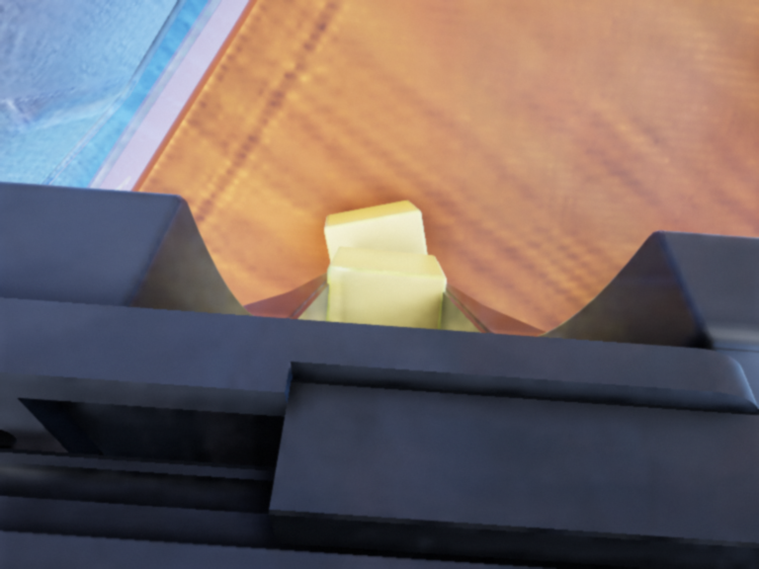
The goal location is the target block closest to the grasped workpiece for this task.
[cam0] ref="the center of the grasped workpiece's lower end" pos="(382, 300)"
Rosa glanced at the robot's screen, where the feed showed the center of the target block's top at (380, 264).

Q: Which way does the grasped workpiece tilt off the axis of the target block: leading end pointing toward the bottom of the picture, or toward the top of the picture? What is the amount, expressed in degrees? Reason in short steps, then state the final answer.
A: Leading end at (382, 300)
20 mm back along its center line: (382, 320)
If it were straight, that would be at (388, 321)
The difference has a component of 1.3 px toward the top of the picture
At about 3.63 px/mm, that's 1.3 / 3.63 = 0.4 mm
Its rear end leans asin(0.4 / 20) = 1° that way, so its leading end points toward the bottom of the picture
So: down, 1 deg
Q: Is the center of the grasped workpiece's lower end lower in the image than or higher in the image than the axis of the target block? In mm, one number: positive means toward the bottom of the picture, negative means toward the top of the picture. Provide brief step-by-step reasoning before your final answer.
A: Leading end at (382, 300), target block at (380, 264)
Gap along the axis ≈ 6.4 mm
Pushed straight on, it lands at (381, 295)
Its miss has a component of 30.3 px toward the bottom of the picture
Scale that way ≈ 3.17 px/mm
Offset = 30.3 / 3.17 = 9.6 mm
So: +9.6
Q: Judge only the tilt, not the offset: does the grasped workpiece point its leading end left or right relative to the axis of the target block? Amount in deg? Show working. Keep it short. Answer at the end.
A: Leading end at (382, 300)
20 mm back along its center line: (382, 320)
If it were straight, that would be at (388, 321)
The difference has a component of 5.6 px left
At about 3.8 px/mm, that's 5.6 / 3.8 = 1.5 mm
Its rear end leans asin(1.5 / 20) = 4° that way, so its leading end points right
So: right, 4 deg
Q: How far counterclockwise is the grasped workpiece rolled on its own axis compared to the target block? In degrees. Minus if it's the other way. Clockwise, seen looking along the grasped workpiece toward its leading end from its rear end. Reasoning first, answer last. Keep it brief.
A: Across its leading end, its midline runs from (334, 296) to (430, 304)
Matched to the target block, that would run from (335, 308) to (430, 292)
So it's rolled about 15° clockwise
So: -15
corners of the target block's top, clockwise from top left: (322, 227), (421, 208), (435, 300), (341, 318)
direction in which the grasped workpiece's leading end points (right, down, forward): [0.00, -0.23, 0.97]
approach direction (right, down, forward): [-0.07, -0.25, 0.97]
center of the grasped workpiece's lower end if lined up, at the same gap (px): (382, 269)
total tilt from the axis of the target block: 4 deg
